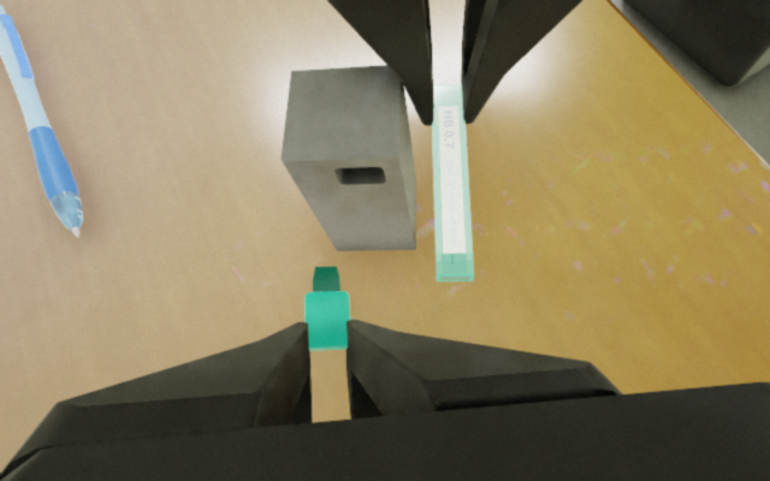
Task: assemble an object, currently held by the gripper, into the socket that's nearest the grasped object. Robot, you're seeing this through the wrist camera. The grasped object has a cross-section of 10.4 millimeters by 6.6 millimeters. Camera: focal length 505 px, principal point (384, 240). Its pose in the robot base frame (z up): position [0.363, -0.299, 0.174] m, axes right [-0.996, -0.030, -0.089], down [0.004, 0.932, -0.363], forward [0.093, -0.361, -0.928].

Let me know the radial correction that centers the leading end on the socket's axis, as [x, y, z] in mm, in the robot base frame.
[-6.7, 0.0, -4.0]

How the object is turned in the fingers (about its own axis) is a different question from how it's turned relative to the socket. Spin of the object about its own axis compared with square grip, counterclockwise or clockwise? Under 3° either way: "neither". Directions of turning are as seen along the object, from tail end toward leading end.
neither

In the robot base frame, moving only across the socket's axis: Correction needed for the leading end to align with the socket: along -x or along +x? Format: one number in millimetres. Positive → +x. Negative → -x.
-6.7

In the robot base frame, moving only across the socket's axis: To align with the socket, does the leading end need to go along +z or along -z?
-z

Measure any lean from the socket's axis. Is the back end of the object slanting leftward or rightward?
It slants rightward.

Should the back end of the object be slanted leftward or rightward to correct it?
It should be slanted leftward.

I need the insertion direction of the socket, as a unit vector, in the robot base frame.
[0.00, -1.00, 0.00]

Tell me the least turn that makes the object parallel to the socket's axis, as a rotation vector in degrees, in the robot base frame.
[0, 0, -6]

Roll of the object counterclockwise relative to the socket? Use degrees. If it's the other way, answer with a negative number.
-13

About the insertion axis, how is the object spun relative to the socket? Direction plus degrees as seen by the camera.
CW 13°

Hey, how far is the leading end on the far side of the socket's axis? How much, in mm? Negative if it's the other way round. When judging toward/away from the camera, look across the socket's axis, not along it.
-2.6

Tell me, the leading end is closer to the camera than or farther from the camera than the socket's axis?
closer

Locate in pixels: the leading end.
(325, 268)

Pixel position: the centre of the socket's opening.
(360, 176)

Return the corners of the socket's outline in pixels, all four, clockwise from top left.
(333, 168), (382, 166), (386, 183), (340, 184)

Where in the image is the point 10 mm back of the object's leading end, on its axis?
(327, 308)

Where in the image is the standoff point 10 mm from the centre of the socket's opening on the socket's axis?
(358, 210)

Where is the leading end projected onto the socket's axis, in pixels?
(355, 273)

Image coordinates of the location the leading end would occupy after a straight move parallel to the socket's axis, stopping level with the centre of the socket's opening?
(333, 169)
